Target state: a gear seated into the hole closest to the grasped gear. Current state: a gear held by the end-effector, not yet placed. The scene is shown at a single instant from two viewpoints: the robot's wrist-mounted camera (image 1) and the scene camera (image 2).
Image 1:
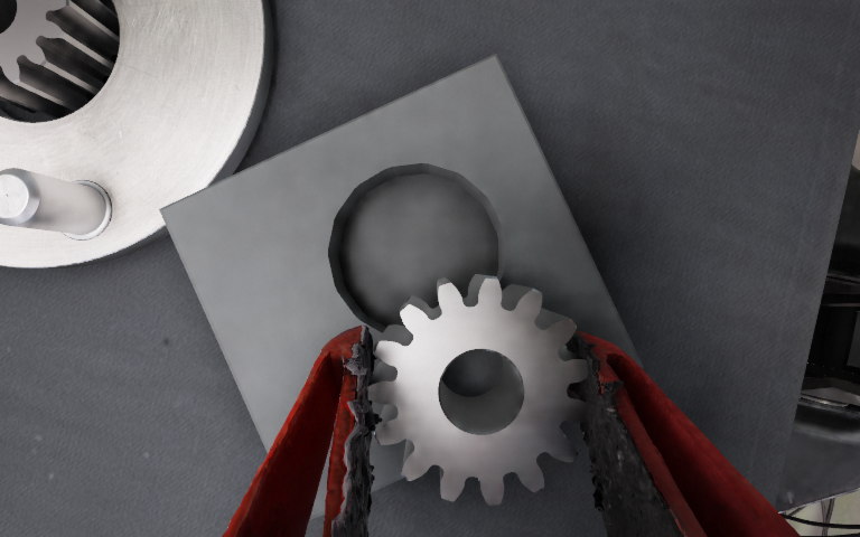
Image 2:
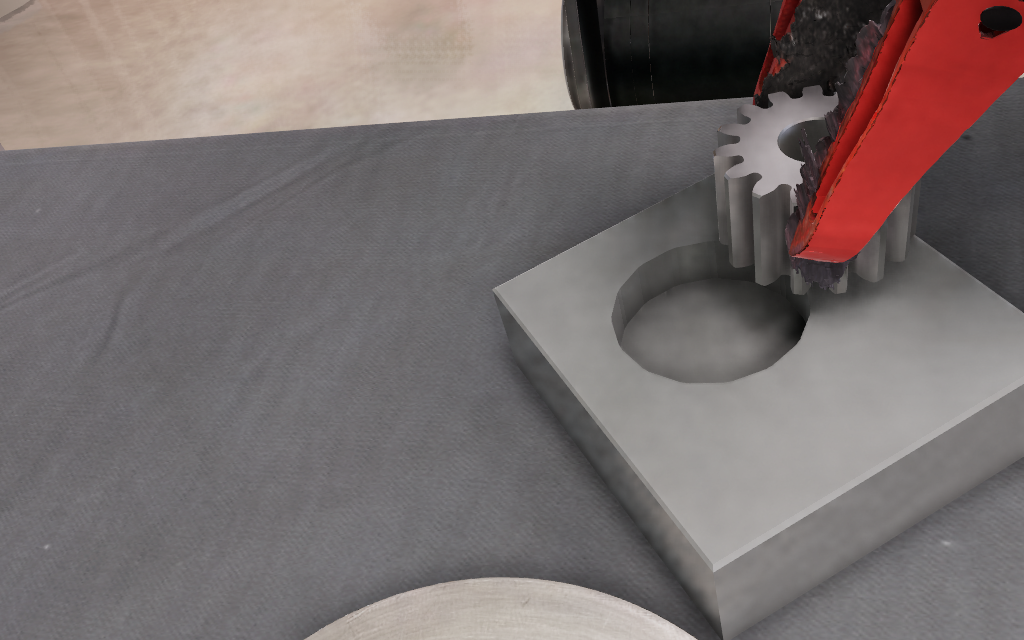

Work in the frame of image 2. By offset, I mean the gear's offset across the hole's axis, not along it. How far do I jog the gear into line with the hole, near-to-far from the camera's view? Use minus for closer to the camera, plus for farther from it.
-17.2 mm
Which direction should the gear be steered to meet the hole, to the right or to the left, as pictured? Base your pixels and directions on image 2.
It should be steered to the left.
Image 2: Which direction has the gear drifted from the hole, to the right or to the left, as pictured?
It has drifted to the right.
